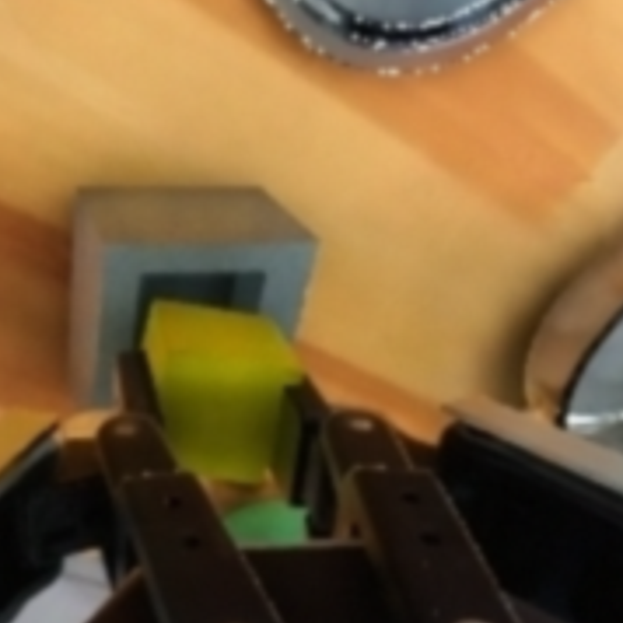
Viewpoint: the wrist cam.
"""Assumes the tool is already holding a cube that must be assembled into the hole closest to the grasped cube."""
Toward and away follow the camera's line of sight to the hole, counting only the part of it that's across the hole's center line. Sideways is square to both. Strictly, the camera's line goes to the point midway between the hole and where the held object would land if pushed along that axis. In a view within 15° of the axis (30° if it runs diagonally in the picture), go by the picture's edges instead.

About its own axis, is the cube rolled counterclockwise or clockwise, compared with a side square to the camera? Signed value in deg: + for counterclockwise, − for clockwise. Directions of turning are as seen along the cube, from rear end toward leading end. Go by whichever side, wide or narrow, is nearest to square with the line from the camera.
-33
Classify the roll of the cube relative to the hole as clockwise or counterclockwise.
clockwise
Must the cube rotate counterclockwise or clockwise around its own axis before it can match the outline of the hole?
counterclockwise
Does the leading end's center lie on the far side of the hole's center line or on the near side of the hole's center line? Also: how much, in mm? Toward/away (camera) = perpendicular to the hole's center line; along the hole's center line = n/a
6 mm to the far side
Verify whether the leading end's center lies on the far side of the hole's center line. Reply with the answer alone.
yes
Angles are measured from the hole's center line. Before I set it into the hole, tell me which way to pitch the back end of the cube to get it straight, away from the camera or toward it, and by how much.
Away from the camera by 8°
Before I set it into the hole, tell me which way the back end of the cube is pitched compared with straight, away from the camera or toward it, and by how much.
Toward the camera by 8°
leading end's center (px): (196, 362)
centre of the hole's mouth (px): (194, 331)
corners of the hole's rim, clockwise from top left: (139, 273), (267, 270), (242, 382), (127, 387)
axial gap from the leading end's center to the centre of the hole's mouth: 4 mm
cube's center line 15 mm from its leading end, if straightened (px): (215, 395)
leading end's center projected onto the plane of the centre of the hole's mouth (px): (192, 355)
